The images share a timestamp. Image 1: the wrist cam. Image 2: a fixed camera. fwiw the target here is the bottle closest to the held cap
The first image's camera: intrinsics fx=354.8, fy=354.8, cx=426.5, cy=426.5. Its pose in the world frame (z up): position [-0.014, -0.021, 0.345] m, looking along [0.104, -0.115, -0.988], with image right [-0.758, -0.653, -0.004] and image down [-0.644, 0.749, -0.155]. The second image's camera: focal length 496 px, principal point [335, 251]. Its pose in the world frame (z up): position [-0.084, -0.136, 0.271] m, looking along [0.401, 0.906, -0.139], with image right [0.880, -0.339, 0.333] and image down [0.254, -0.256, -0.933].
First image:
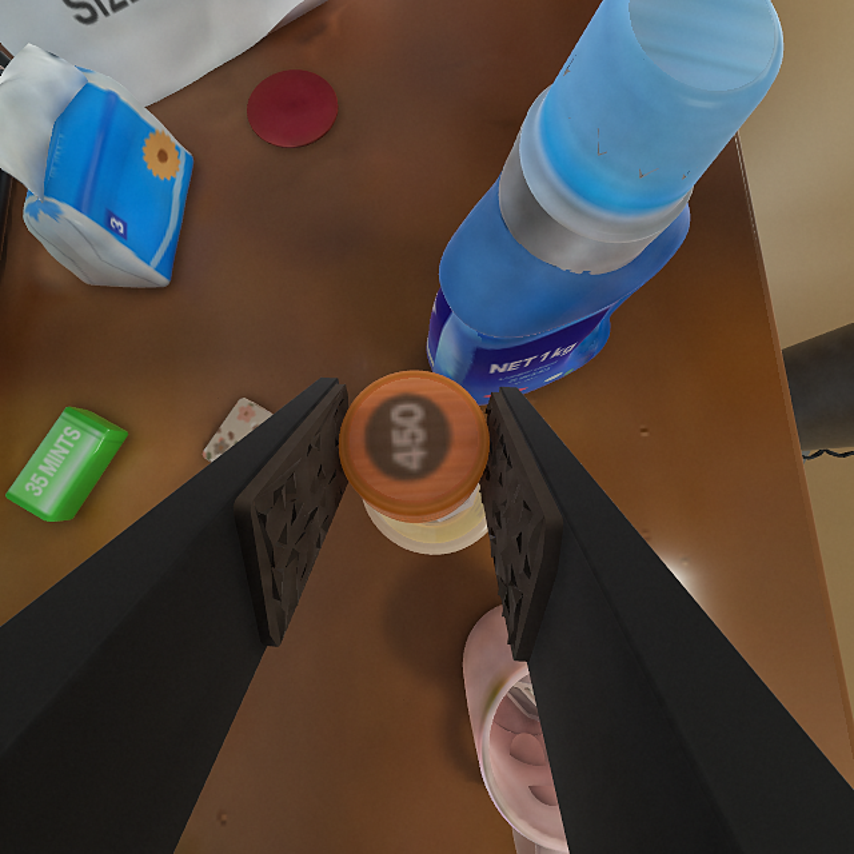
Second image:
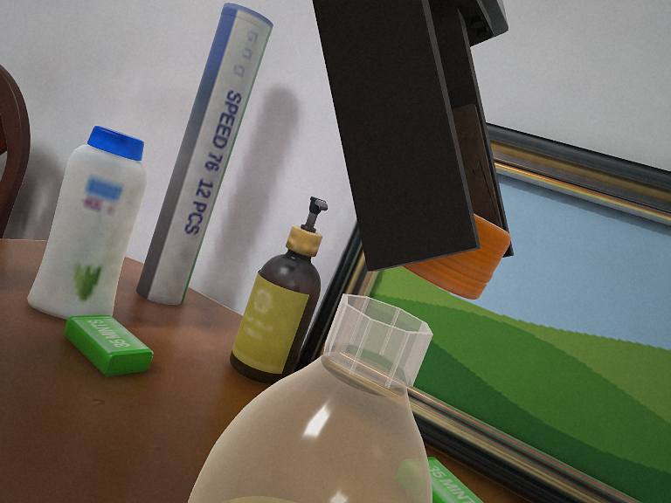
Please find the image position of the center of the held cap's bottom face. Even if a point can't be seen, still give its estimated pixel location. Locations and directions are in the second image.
[424, 268]
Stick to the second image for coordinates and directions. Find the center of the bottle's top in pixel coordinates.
[386, 313]
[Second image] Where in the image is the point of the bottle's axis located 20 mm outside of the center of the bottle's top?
[413, 243]
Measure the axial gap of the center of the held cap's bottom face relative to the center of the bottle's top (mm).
14 mm
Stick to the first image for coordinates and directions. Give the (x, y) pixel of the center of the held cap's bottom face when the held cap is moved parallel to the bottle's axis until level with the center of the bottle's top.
[418, 460]
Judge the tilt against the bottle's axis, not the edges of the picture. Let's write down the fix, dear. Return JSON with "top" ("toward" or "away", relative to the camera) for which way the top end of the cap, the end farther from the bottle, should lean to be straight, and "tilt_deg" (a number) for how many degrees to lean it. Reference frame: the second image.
{"top": "away", "tilt_deg": 3}
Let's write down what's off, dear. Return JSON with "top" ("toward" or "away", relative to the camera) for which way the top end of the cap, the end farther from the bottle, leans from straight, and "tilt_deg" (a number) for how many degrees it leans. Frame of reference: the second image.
{"top": "toward", "tilt_deg": 3}
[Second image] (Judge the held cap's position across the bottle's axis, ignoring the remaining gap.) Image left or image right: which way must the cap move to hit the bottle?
Image left
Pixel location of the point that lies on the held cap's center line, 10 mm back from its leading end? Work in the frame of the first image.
[415, 447]
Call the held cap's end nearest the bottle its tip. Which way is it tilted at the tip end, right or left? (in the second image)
left
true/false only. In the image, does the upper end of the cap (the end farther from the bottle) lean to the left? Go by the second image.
false
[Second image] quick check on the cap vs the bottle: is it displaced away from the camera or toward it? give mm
away from the camera, 4 mm
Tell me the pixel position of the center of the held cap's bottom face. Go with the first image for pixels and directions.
[416, 457]
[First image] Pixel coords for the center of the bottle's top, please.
[437, 474]
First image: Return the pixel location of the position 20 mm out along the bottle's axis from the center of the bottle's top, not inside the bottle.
[439, 472]
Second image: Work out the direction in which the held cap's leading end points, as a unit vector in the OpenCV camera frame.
[-0.46, 0.86, 0.21]
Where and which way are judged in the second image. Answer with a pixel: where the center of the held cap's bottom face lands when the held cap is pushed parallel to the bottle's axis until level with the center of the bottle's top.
[405, 317]
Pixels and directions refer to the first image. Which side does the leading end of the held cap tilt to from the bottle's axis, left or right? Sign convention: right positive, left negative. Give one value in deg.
0
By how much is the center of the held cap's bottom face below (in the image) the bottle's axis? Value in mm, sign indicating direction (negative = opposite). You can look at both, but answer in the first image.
-4
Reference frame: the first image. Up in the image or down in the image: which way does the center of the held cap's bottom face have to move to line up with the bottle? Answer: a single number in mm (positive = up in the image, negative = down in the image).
-4
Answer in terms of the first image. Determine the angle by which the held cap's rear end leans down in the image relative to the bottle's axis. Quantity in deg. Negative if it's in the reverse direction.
-9
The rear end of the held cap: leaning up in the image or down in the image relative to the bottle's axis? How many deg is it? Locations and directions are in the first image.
up, 9 degrees
